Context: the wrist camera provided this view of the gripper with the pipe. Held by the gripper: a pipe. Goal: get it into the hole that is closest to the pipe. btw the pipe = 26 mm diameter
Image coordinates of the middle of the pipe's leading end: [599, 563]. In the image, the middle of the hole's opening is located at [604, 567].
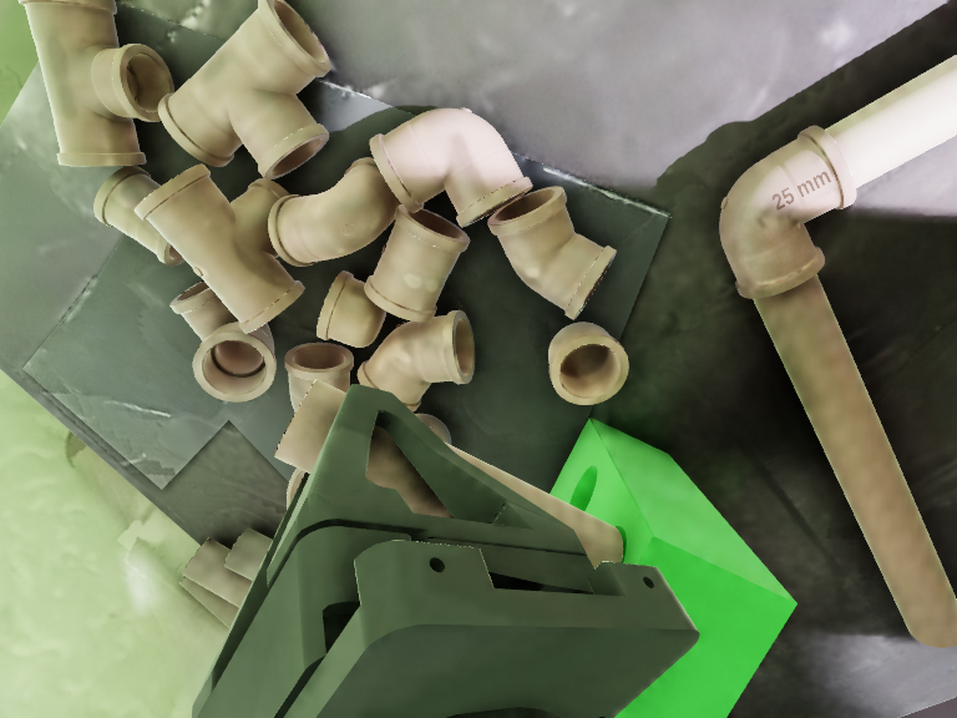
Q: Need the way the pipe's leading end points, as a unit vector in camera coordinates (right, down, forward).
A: [0.87, 0.46, 0.17]

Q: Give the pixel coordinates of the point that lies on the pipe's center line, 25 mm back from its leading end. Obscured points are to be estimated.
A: [535, 532]

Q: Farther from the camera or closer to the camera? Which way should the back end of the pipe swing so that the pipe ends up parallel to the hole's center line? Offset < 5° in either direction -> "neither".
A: Farther

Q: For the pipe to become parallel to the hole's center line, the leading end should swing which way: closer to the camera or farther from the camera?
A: Closer

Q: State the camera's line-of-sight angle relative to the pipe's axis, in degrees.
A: 61.3

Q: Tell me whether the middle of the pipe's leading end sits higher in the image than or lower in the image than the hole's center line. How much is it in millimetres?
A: 0.5 mm higher

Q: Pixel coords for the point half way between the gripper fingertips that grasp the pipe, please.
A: [352, 423]

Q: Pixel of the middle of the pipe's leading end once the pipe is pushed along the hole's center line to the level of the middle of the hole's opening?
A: [606, 566]

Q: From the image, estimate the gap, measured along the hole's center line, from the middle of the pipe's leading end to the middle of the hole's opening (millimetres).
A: 2.5
